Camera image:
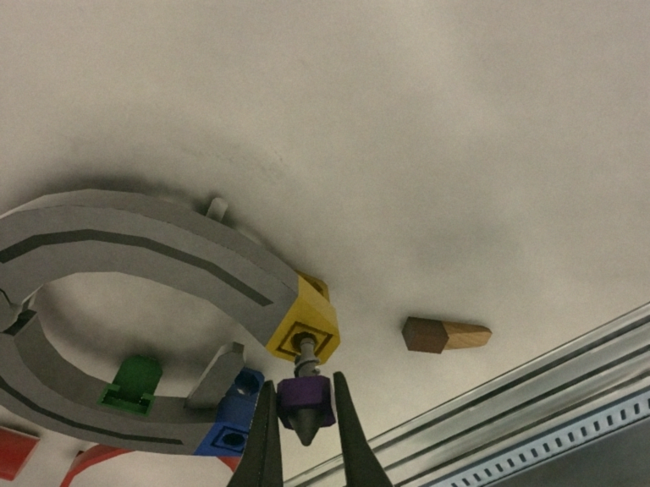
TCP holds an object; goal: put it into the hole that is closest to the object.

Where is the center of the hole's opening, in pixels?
[303, 342]

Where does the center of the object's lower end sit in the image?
[307, 340]

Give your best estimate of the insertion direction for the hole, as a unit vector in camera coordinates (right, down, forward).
[-0.08, -0.49, 0.87]

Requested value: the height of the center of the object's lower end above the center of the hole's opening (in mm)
2.3 mm

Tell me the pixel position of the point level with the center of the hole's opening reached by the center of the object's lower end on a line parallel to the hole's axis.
[307, 336]

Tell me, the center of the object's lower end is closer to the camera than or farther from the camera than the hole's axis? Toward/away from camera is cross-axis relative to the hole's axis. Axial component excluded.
closer

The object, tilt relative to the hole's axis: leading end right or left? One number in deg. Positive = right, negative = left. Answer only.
3

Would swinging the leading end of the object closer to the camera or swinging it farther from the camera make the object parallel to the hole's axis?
farther

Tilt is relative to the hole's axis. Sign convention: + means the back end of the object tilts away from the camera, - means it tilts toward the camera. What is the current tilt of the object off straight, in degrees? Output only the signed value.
+10

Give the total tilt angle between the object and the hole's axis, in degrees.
11 deg
